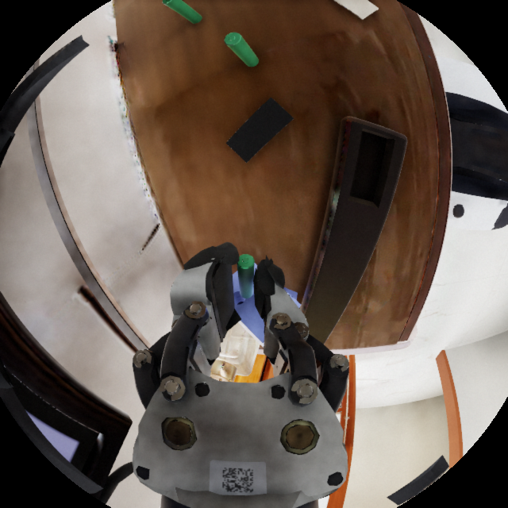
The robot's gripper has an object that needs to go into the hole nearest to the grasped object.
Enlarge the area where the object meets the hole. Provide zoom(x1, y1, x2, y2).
zoom(190, 230, 290, 330)
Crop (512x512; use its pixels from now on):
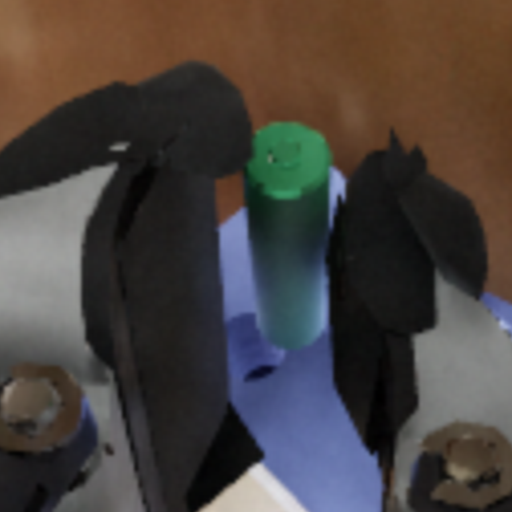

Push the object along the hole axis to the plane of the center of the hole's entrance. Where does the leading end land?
(292, 329)

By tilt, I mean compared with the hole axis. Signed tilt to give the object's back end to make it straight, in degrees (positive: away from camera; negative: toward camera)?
-3°

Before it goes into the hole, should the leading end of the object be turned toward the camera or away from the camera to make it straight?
away

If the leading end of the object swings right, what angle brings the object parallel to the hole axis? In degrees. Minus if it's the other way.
5

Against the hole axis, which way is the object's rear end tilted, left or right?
right

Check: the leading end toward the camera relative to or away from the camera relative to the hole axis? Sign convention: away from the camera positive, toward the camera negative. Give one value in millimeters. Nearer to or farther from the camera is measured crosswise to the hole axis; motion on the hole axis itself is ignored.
0.7

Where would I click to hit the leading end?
(290, 319)

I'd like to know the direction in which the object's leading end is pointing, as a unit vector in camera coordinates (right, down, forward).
[-0.02, 0.58, 0.82]

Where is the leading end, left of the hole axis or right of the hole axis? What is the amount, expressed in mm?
right, 7.0 mm

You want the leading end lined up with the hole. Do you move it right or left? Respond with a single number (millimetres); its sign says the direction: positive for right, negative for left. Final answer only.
-7.0

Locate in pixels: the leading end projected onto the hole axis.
(246, 337)

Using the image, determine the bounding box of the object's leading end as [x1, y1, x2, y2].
[256, 289, 324, 350]

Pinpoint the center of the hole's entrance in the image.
(249, 346)
